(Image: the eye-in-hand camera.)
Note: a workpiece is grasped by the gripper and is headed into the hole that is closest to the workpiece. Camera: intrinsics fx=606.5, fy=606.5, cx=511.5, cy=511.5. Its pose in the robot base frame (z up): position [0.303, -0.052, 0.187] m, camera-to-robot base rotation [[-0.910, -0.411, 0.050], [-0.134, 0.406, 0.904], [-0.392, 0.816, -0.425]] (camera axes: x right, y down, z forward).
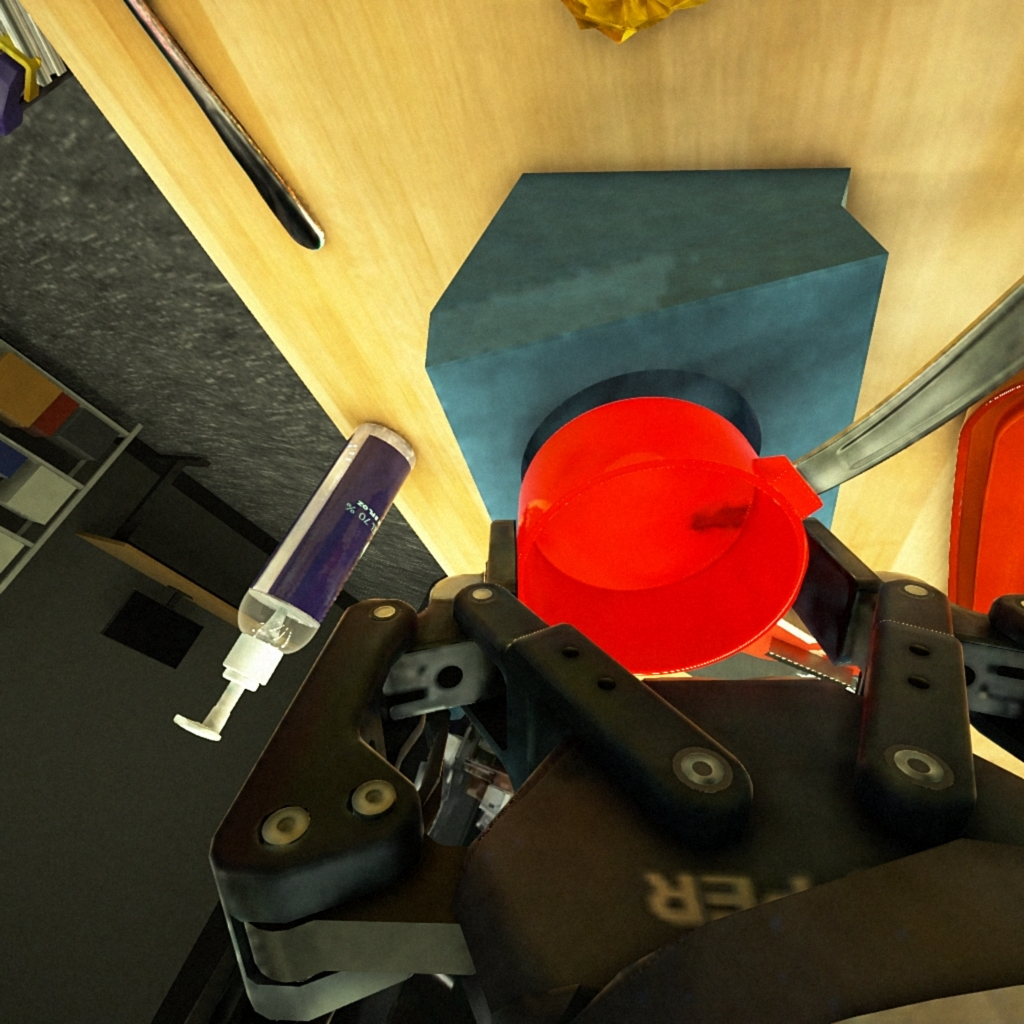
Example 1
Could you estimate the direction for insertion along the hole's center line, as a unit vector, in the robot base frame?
[0.37, 0.31, -0.87]
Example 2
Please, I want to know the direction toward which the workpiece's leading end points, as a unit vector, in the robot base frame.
[0.27, 0.49, -0.83]
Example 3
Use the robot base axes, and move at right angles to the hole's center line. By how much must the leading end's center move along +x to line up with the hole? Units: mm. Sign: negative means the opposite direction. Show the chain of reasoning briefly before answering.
Move right ≈ 3.1 mm, along [-0.78, -0.41, -0.48]
Move farther from the camera ≈ 0.9 mm, along [-0.51, 0.86, 0.09]
x: 3.1 × -0.78 + 0.9 × -0.51 = -2.9 mm
Final answer: -2.9
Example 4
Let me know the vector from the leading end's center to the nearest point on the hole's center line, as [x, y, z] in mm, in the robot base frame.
[-2.8, -0.5, -1.4]
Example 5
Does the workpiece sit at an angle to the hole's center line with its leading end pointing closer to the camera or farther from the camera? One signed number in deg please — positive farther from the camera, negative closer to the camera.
+12
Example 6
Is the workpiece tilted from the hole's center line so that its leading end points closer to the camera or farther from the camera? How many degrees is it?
farther, 12°
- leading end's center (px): (636, 502)
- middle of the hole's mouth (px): (639, 469)
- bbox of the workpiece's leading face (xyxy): [520, 394, 757, 588]
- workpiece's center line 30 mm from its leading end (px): (653, 569)
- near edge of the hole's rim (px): (616, 376)
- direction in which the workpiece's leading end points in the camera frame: [0.02, -0.59, 0.81]
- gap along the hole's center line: 14.1 mm
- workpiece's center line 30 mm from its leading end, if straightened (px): (656, 584)
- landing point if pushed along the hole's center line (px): (628, 469)
